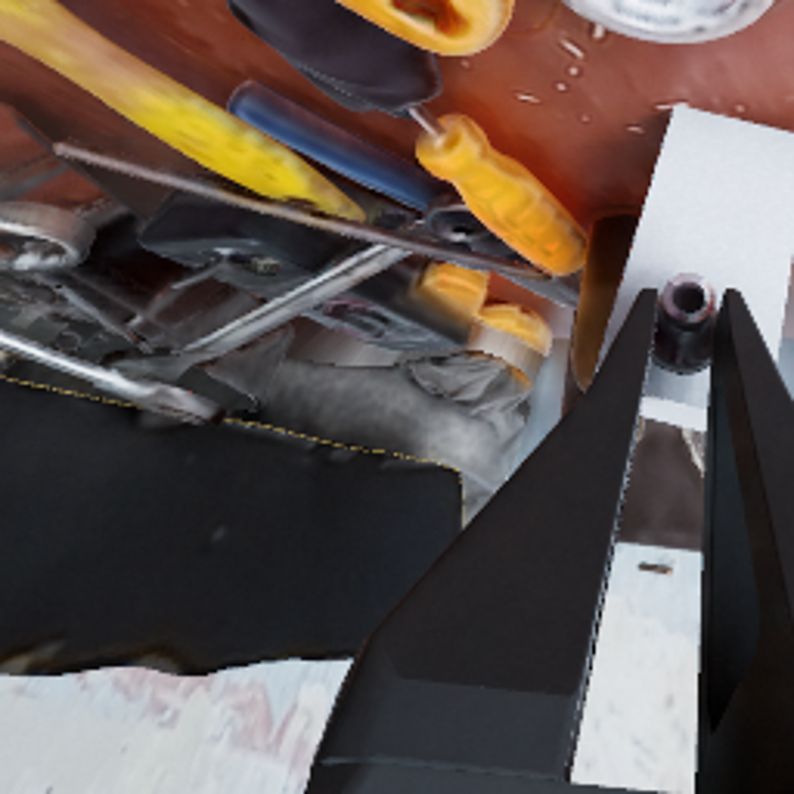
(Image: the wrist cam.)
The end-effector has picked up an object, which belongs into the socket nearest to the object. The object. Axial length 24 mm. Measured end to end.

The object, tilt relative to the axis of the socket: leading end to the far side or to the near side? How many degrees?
2 deg to the near side
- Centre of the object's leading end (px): (681, 336)
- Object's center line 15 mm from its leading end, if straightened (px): (687, 316)
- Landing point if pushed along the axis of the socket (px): (680, 340)

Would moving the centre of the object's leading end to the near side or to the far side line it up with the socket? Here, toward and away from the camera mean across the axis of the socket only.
Far side

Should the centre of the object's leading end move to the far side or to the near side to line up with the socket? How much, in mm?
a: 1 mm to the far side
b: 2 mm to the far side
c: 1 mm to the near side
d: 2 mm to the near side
b
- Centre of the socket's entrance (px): (682, 332)
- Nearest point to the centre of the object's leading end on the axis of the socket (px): (683, 328)
